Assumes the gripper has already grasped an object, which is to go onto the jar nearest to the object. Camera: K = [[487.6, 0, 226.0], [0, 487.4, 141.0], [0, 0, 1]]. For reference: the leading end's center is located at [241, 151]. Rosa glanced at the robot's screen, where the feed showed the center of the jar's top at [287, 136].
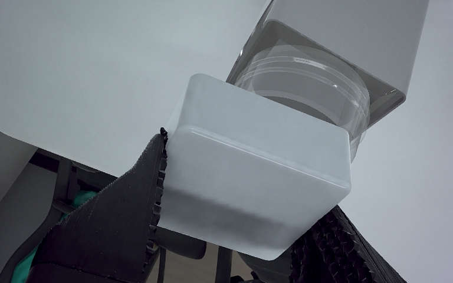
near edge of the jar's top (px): [306, 98]
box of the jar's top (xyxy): [225, 90, 356, 176]
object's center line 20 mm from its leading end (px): [235, 195]
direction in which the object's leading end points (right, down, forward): [0.12, -0.75, 0.66]
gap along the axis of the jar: 12 mm
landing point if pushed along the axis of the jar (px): [252, 126]
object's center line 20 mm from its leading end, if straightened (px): [221, 196]
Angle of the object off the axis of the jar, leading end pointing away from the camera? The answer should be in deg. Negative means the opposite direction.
11
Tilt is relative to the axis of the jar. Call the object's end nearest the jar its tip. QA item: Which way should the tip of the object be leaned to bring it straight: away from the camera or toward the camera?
The tip should be leaned 11° toward the camera.
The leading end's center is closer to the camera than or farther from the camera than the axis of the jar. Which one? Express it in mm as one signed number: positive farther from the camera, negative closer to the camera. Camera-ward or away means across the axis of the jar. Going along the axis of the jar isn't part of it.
2
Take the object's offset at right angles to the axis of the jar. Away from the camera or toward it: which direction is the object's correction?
Toward the camera.
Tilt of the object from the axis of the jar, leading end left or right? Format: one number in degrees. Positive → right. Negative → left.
-13
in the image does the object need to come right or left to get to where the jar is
right
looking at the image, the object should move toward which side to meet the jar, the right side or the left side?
the right side
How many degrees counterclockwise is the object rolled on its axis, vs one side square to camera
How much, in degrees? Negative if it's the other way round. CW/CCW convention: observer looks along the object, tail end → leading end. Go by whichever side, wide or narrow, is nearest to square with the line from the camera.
-19
